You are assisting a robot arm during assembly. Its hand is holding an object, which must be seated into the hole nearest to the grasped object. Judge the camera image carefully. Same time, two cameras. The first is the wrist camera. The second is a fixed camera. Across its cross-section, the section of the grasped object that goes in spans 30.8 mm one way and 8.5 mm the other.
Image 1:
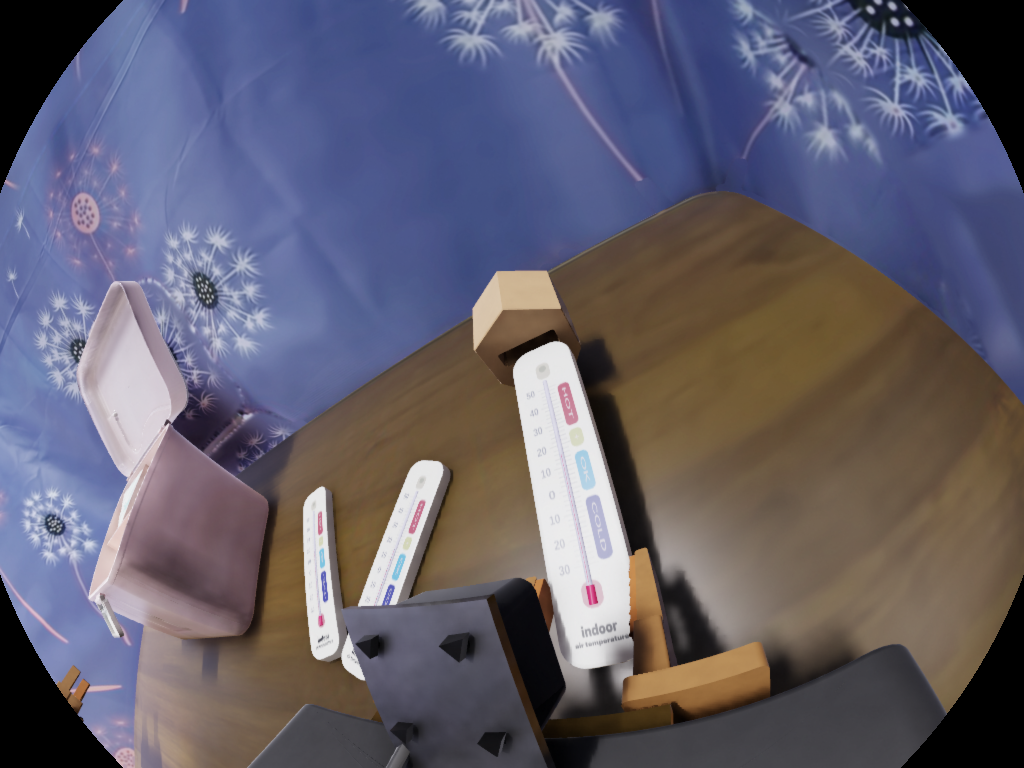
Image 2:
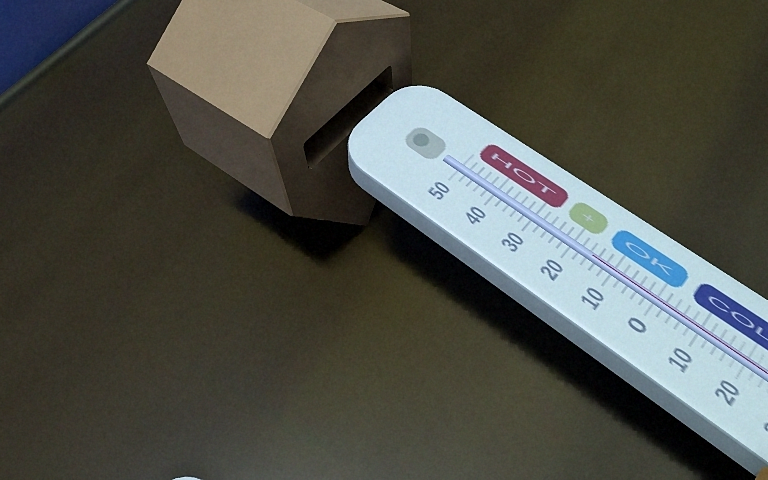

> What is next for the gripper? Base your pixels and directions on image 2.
Tilt the object's tail end 5 degrees toward the top of the picture and 4 degrees to the near side, pivoting on its leading end. Shift the object 2 mm toward the bottom of the picture and 5 mm to the near side. Then guide it straight in.

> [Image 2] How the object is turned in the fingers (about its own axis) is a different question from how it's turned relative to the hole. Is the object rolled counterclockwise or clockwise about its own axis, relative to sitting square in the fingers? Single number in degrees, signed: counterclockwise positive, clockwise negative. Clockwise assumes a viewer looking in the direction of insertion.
0
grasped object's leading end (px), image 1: (540, 352)
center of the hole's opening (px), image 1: (529, 348)
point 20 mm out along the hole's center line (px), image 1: (534, 375)
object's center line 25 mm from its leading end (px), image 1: (549, 390)
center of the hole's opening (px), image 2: (350, 116)
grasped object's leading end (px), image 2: (373, 119)
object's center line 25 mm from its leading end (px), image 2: (454, 174)
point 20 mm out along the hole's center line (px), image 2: (417, 154)
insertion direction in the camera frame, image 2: [-0.78, -0.50, 0.39]
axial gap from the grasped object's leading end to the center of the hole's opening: 3 mm
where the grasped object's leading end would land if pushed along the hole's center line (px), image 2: (364, 114)
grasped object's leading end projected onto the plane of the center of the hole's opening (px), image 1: (539, 348)

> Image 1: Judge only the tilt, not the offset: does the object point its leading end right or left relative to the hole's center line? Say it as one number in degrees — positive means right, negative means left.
0
